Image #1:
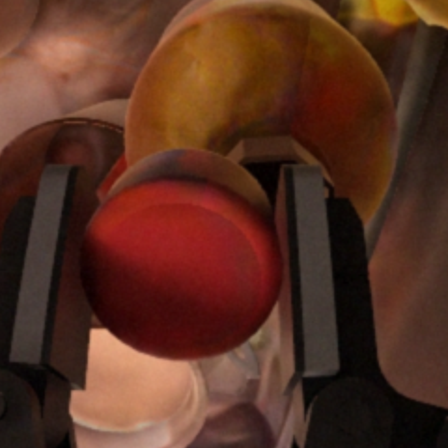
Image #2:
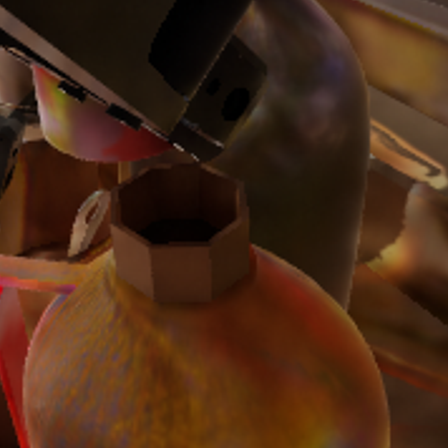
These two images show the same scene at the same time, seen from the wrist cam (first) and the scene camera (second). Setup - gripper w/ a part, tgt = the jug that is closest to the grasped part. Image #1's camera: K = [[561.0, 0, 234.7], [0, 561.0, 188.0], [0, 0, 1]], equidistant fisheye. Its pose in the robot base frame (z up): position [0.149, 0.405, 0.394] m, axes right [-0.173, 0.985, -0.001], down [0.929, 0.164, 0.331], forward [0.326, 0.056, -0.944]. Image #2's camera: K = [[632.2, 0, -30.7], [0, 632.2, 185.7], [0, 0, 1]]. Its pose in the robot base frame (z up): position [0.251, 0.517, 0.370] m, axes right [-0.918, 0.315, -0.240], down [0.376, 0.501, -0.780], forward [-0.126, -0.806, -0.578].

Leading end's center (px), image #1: (187, 232)
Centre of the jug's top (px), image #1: (273, 215)
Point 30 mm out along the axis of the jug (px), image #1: (284, 278)
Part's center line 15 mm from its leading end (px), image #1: (182, 263)
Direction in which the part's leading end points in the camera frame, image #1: [-0.02, -0.30, 0.95]
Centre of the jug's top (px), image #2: (176, 202)
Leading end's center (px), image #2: (120, 120)
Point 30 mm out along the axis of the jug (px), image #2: (168, 81)
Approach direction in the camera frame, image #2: [0.24, 0.78, 0.58]
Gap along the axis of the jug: 13 mm
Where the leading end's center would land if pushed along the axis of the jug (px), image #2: (126, 165)
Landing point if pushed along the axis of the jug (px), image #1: (192, 209)

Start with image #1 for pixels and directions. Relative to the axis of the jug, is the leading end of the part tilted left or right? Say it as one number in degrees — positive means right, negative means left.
-1.0
